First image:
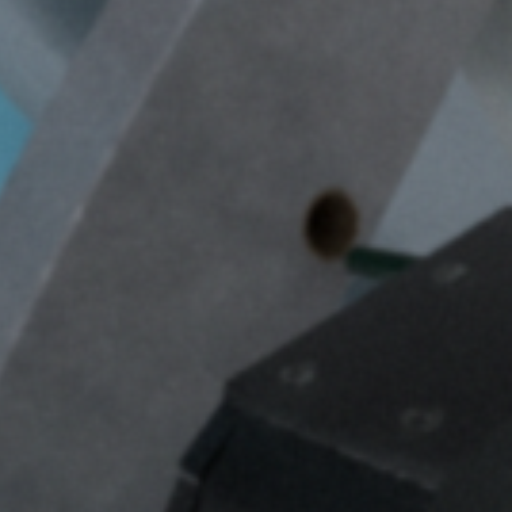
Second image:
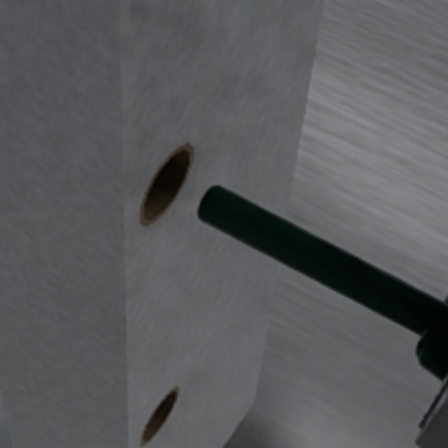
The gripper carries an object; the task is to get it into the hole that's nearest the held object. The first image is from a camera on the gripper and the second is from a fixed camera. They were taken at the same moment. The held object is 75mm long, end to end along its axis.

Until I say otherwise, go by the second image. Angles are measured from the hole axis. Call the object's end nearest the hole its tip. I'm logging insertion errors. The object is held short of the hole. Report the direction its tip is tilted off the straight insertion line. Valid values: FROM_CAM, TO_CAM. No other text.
TO_CAM

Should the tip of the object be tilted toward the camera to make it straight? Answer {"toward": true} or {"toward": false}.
{"toward": false}

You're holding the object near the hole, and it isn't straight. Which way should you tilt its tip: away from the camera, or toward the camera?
away

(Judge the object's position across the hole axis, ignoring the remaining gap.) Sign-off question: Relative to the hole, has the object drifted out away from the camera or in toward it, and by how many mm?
In toward the camera, 3.8 mm
